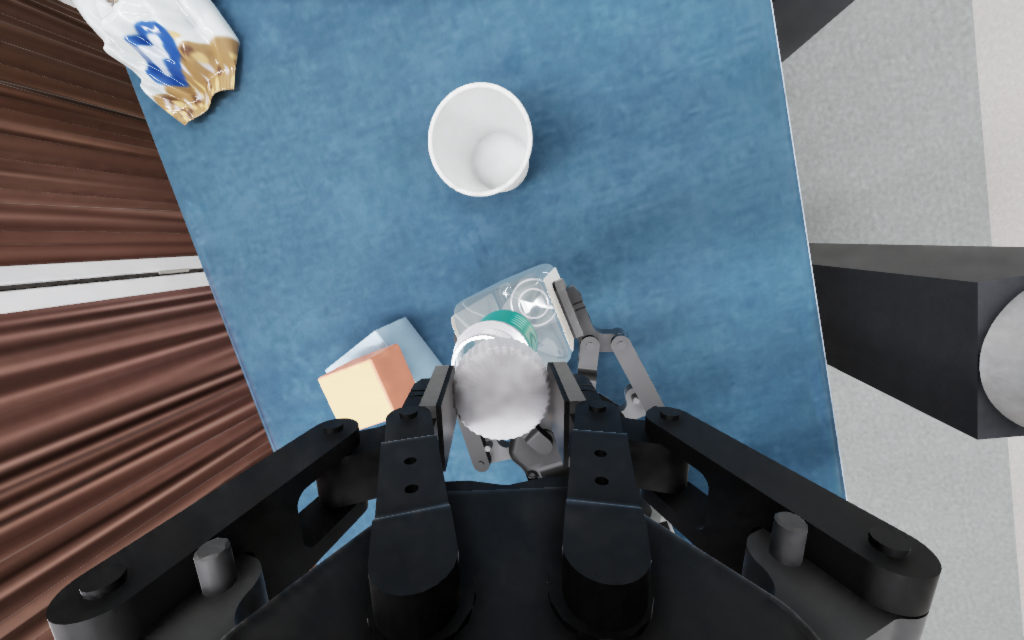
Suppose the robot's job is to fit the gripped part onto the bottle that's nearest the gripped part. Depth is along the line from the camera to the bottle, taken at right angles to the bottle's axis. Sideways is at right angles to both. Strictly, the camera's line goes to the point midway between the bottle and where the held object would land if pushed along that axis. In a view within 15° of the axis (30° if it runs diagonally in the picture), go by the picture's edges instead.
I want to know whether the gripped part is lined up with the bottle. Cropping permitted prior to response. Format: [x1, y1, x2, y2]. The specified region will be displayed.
[400, 320, 580, 500]
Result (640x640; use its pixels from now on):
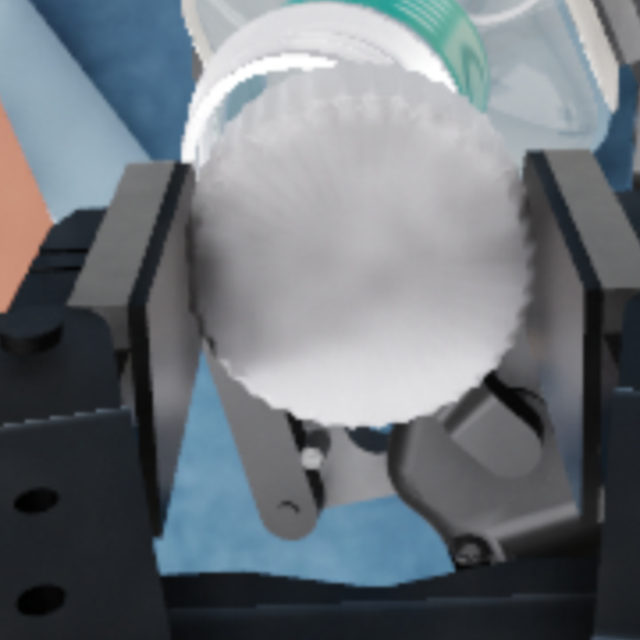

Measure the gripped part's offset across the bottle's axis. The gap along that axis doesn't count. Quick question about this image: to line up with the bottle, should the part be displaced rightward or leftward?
It should be displaced leftward.

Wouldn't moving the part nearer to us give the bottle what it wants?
No

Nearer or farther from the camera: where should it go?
farther

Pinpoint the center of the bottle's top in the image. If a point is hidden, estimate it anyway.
x=301, y=177

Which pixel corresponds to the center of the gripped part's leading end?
x=359, y=220

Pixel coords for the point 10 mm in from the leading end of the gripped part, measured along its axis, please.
x=360, y=254

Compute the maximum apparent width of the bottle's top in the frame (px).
248 px

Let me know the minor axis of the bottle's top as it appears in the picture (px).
231 px

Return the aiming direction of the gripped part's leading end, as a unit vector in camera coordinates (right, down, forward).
[-0.03, -0.20, 0.98]

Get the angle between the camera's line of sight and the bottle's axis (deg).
22°

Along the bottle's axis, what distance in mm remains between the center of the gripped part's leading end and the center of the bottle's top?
14.6 mm

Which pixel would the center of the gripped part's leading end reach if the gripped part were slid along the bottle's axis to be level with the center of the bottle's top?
x=381, y=178

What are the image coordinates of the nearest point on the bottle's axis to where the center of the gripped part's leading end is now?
x=272, y=218
